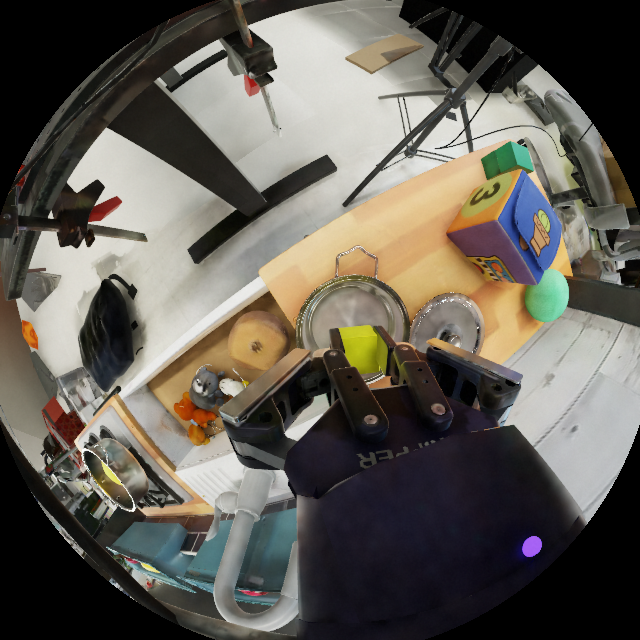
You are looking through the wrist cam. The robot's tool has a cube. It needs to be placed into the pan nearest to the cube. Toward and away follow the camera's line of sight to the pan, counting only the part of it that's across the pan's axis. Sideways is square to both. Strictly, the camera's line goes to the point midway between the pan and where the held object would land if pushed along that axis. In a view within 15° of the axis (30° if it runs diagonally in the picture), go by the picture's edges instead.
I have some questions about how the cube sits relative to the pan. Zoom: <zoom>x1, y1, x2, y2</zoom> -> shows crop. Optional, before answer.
<zoom>270, 270, 460, 460</zoom>
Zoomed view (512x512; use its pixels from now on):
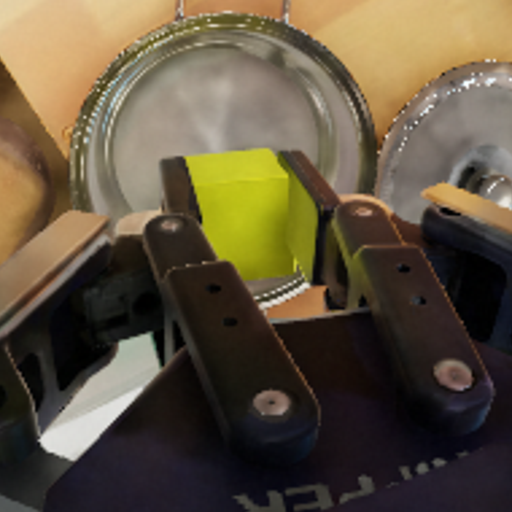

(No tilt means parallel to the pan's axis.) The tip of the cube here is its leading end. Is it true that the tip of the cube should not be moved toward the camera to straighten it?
Yes

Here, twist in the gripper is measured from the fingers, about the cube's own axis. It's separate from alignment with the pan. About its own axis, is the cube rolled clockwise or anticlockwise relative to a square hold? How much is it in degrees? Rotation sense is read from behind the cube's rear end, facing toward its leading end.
2° anticlockwise

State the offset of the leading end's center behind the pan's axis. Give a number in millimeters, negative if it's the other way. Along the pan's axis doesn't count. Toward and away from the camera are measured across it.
3.6

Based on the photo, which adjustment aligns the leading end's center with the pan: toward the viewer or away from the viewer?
Toward

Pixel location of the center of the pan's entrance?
(227, 173)

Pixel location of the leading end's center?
(224, 198)

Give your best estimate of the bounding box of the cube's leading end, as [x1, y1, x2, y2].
[172, 147, 272, 246]

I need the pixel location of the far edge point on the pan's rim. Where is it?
(284, 297)

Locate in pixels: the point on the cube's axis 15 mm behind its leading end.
(233, 216)

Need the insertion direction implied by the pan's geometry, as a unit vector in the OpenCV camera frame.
[0.02, -0.19, 0.98]

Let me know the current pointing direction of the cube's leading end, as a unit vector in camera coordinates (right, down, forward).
[-0.03, -0.25, 0.97]

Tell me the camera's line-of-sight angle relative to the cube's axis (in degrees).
23

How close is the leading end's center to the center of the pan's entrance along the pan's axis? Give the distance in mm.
Unclear from this far: probably 0 to 16 mm. A closer look would help.

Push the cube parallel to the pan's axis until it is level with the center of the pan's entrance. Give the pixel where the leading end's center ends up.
(220, 188)

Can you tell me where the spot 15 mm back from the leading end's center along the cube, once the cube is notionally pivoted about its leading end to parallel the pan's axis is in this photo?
(231, 213)
